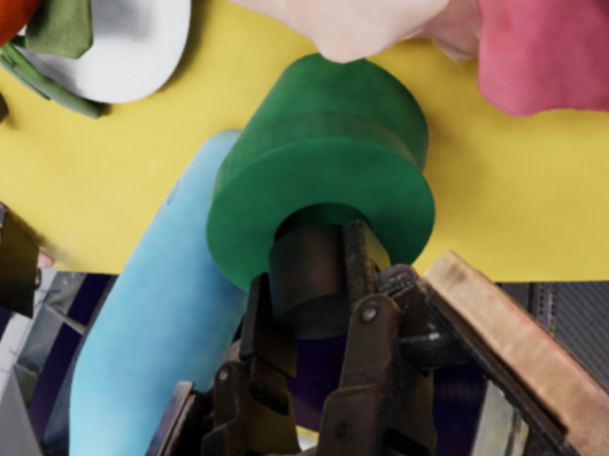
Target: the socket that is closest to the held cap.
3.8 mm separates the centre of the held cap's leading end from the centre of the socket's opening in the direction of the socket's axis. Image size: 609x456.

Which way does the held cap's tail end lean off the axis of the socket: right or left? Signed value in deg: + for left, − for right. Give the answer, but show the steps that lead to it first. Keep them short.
Leading end at (315, 255)
20 mm back along its center line: (326, 300)
If it were straight, that would be at (322, 297)
The difference has a component of 3.3 px right
At about 2.86 px/mm, that's 3.3 / 2.86 = 1.2 mm
Its tail end leans asin(1.2 / 20) = 3° that way, so its leading end points left
Answer: -3
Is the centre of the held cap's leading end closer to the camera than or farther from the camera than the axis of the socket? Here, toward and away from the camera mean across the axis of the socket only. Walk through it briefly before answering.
Leading end at (315, 255), socket at (323, 241)
Gap along the axis ≈ 3.8 mm
Pushed straight in, it lands at (314, 247)
Its miss has a component of 5.4 px farther from the camera
Scale that way ≈ 1.77 px/mm
Offset = 5.4 / 1.77 = 3.1 mm
Answer: Farther
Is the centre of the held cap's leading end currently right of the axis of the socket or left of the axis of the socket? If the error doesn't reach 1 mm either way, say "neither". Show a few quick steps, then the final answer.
Leading end at (315, 255), socket at (323, 241)
Gap along the axis ≈ 3.8 mm
Pushed straight in, it lands at (314, 247)
Its miss has a component of 9.9 px left
Scale that way ≈ 2.59 px/mm
Offset = 9.9 / 2.59 = 3.8 mm
Answer: Left
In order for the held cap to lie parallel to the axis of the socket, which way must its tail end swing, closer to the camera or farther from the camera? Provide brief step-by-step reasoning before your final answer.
If it were straight, the held cap would be seen about 48° from end-on
It's seen about 56° from end-on
Its tail end leans 56 - 48 = 8° farther from the camera, so its leading end points closer to the camera
Answer: Closer
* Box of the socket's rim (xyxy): [273, 202, 372, 272]
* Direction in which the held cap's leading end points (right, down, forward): [-0.19, -0.81, 0.56]
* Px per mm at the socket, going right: 2.6
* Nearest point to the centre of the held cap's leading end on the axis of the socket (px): (325, 248)
